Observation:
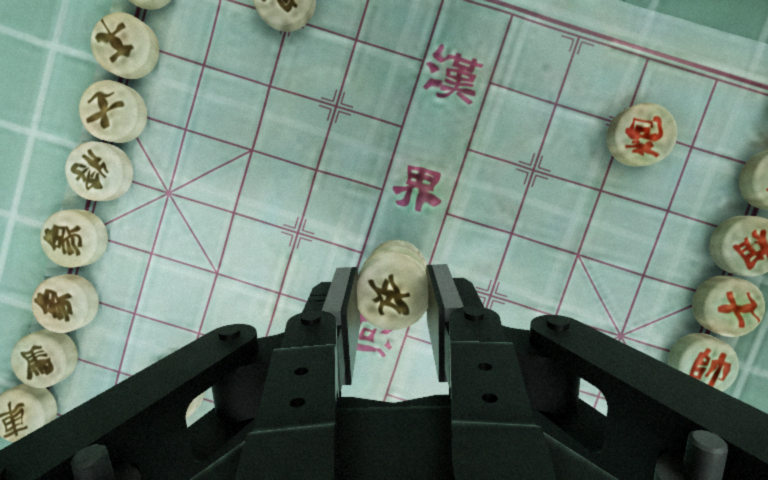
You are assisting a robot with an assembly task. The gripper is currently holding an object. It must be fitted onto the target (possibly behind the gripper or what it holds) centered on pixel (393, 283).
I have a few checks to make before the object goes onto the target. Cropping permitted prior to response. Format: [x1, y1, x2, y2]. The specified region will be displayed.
[310, 200, 460, 350]
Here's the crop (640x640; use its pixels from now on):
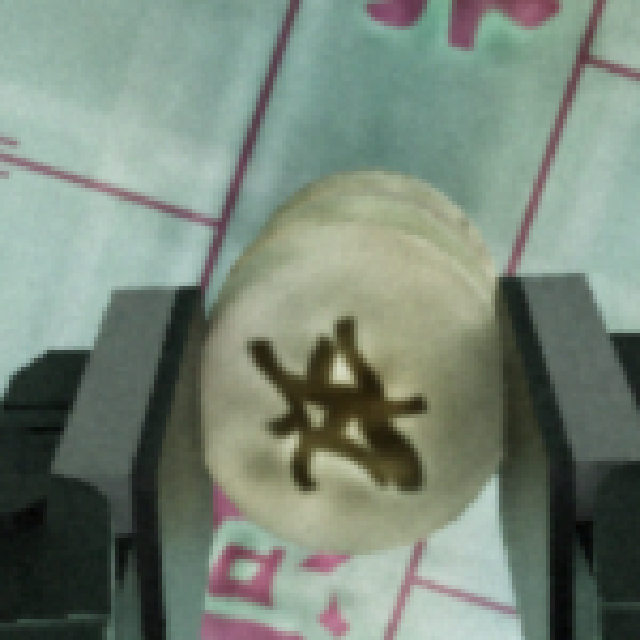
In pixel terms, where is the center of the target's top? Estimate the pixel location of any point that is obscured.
[355, 355]
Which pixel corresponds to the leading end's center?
[351, 367]
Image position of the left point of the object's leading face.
[197, 367]
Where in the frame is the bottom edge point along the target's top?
[355, 501]
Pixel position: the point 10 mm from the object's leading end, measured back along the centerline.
[352, 409]
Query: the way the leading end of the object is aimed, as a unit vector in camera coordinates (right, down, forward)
[0.01, -0.22, 0.98]
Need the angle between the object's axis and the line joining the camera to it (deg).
18.5 degrees
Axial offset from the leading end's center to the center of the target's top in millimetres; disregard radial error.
Unclear when looking along the axis: roughly 0 to 12 mm. A look from the side would help.
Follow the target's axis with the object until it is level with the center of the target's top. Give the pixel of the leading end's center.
[352, 357]
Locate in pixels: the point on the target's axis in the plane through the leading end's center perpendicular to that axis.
[355, 365]
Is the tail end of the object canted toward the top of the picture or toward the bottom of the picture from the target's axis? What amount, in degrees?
down, 7.7 degrees
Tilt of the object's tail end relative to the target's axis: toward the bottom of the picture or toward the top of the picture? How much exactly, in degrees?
down, 7.7 degrees
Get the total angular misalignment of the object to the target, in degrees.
7.8 degrees
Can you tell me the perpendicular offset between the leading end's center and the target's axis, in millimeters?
0.3 mm
